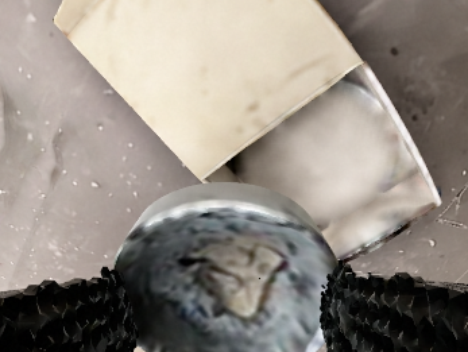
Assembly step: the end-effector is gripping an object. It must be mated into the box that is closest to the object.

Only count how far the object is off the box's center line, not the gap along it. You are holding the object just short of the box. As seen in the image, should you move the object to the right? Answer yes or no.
Yes

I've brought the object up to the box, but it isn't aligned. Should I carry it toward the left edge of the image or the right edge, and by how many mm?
The right edge, 29.6 mm

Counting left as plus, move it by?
-29.6 mm

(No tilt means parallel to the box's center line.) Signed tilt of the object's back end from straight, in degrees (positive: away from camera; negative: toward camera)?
-6°

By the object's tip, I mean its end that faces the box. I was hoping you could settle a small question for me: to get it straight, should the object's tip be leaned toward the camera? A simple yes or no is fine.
Yes

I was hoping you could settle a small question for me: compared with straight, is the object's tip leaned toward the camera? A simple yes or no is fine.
No
